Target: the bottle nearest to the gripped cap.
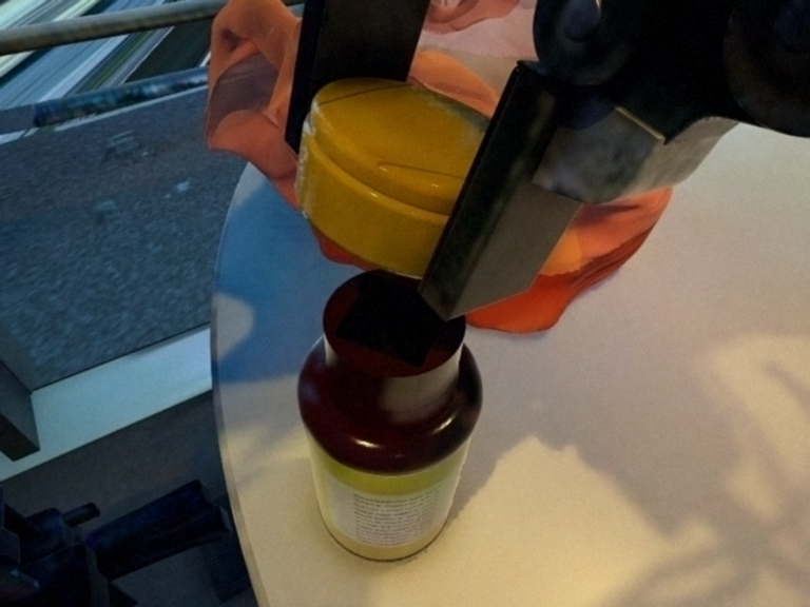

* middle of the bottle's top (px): [395, 317]
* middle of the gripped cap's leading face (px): [402, 208]
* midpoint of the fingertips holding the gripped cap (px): [396, 218]
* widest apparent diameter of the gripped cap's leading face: 218 px
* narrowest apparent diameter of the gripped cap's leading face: 110 px
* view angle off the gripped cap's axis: 60.2 deg
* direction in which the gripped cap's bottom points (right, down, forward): [-0.30, 0.71, 0.63]
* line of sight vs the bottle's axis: 40.4 deg
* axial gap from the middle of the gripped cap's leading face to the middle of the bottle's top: 30.7 mm
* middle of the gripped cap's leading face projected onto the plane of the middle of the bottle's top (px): [396, 315]
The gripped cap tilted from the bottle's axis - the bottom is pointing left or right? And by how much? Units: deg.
left, 14.5 deg
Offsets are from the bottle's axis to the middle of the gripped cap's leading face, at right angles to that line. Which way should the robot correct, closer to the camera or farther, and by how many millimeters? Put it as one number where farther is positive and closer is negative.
-0.6 mm
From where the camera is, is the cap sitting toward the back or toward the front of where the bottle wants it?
back
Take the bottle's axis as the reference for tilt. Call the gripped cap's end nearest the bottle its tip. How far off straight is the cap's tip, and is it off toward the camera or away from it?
6.8°, toward the camera
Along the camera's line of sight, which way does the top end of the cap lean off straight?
Away from the camera
